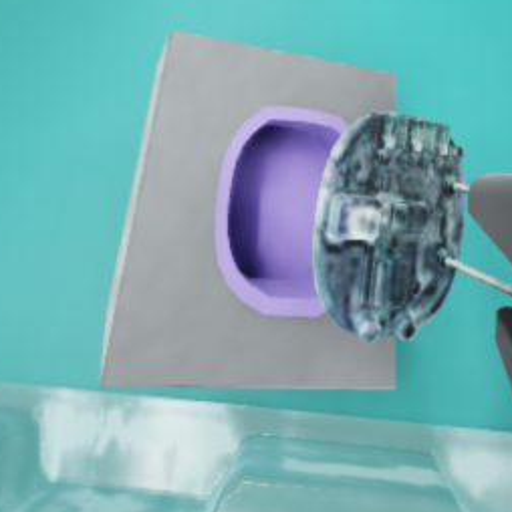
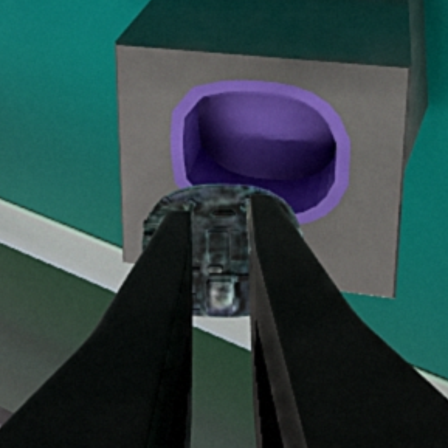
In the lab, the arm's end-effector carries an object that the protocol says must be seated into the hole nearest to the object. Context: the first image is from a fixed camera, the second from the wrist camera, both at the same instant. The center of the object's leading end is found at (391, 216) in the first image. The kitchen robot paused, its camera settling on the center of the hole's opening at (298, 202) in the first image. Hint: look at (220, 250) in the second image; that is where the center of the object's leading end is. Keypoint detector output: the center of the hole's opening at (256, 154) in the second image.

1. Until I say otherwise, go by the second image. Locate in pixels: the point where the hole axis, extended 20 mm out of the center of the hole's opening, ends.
(237, 216)
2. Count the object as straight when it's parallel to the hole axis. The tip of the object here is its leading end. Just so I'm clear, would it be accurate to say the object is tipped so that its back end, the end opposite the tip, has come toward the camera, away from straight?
Yes
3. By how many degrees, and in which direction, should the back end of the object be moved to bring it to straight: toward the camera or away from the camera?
12°, away from the camera
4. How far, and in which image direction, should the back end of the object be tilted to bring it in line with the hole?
9° to the left
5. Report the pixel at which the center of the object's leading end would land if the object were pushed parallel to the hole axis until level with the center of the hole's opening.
(252, 153)
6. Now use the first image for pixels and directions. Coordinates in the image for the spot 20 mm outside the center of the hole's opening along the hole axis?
(352, 215)
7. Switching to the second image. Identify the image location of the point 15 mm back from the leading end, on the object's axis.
(221, 304)
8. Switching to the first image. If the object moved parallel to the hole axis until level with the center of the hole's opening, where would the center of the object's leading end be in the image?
(299, 197)
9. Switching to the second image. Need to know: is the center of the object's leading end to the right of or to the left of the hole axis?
Left
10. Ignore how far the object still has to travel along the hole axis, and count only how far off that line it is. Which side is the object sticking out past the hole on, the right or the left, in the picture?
left
